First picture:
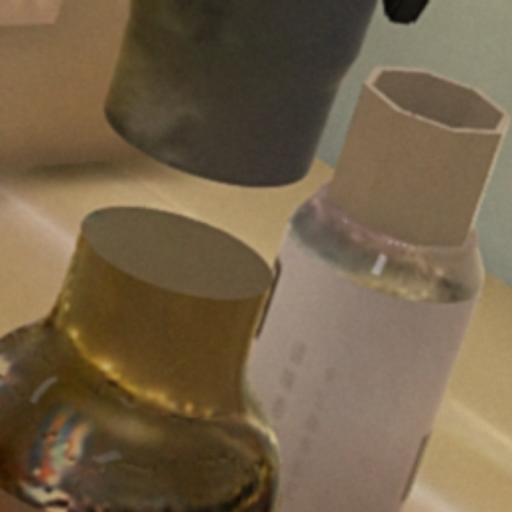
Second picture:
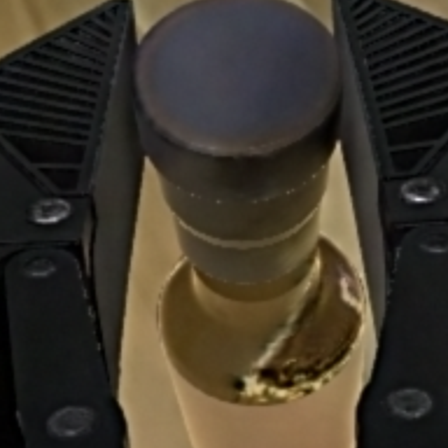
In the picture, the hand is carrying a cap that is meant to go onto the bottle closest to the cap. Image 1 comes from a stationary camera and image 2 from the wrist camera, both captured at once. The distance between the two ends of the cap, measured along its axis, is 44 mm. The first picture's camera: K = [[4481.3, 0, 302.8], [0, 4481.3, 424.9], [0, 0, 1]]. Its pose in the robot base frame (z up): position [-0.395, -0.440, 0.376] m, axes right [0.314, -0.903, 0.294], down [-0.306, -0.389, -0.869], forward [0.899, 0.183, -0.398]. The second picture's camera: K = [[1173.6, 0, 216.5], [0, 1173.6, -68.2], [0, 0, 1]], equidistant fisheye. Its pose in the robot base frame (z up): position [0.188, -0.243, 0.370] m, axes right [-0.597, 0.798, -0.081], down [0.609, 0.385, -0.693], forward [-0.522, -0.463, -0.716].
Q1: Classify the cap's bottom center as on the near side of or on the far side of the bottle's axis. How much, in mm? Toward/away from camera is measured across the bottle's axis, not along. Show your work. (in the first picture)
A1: The first picture: bottom at (206, 137), bottle at (177, 252)
The second picture: bottom at (247, 221), bottle at (253, 245)
Let g be the gap along the axis, d the offset away from the first picture's camera, and s the offset to the right in the first picture
s ≈ -0.9 mm
In the first picture it looks 14.5 mm out along the axis: 0.93 g + 0.37 d = 14.5
In the second picture it looks 4.4 mm out along the axis: 0.48 g - 0.78 d + 0.41 s = 4.4
Solving: g = 14.5 mm, d = 2.8 mm
=> 2.8 mm to the far side
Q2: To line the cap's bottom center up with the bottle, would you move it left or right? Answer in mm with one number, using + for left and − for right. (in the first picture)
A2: -0.9
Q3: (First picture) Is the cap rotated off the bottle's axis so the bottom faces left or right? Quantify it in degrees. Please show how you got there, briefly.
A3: Bottom at (206, 137)
10 mm back along its center line: (229, 65)
If it were straight, that would be at (229, 64)
The difference has a component of 0.0 px left
At about 8.19 px/mm, that's 0.0 / 8.19 = 0.0 mm
Its top leans asin(0.0 / 10) = 0° that way
=> 0°
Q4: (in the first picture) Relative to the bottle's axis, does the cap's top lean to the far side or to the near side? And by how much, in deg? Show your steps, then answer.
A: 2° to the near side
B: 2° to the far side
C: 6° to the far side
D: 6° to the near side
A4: If it were straight, the cap would be seen about 70° from end-on
It's seen about 68° from end-on
Its top leans 70 - 68 = 2° to the near side, so its bottom points to the far side
=> A
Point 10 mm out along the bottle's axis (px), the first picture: (200, 180)
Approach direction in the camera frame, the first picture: [-0.29, 0.87, 0.40]
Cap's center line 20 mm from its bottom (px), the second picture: (241, 160)
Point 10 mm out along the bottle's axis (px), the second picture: (250, 219)
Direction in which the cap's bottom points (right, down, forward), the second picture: [0.07, 0.71, 0.70]
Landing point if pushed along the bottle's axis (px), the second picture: (251, 258)
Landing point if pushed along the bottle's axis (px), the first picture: (173, 241)
